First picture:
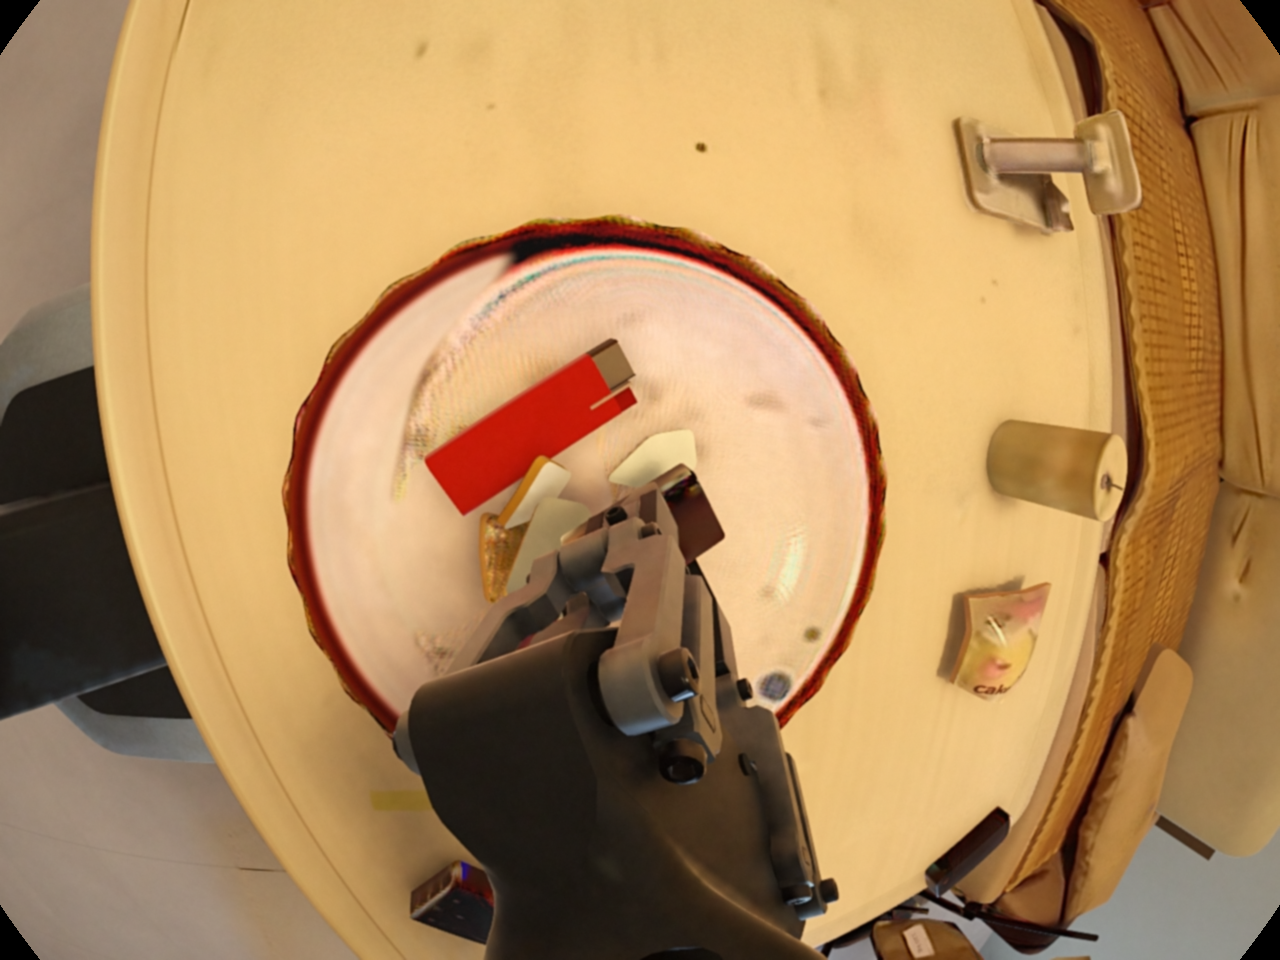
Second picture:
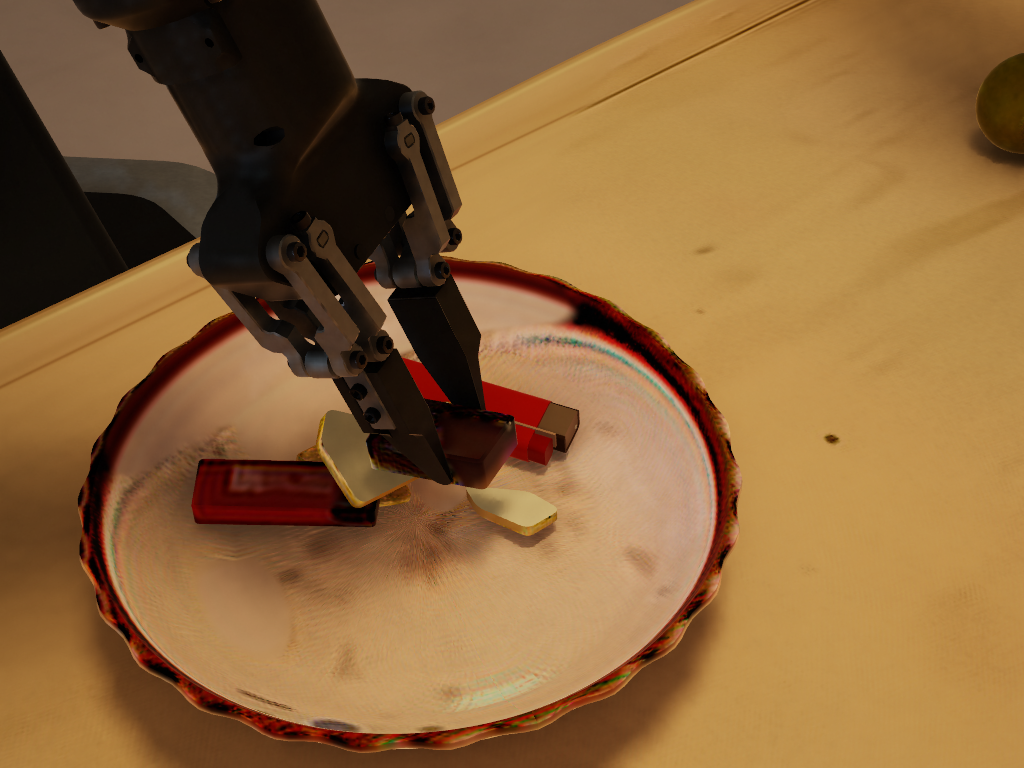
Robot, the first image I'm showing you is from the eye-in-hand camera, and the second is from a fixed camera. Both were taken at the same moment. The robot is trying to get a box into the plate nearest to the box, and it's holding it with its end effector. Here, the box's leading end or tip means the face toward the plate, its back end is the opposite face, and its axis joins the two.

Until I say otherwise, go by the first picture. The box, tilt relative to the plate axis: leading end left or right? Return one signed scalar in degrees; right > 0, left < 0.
+6
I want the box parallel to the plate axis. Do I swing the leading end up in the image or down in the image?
down
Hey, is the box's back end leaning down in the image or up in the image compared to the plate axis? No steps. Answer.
down
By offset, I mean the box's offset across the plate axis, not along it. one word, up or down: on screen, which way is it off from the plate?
up
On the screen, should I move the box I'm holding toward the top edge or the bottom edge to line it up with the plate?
bottom
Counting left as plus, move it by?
5.6 mm
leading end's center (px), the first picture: (642, 532)
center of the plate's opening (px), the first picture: (623, 554)
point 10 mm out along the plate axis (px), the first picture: (631, 564)
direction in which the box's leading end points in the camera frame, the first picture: [-0.16, -0.23, 0.96]
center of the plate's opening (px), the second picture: (412, 463)
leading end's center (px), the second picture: (441, 454)
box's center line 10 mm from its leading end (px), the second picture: (437, 432)
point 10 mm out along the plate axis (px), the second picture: (411, 442)
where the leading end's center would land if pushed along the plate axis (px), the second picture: (441, 462)
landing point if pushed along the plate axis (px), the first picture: (639, 529)
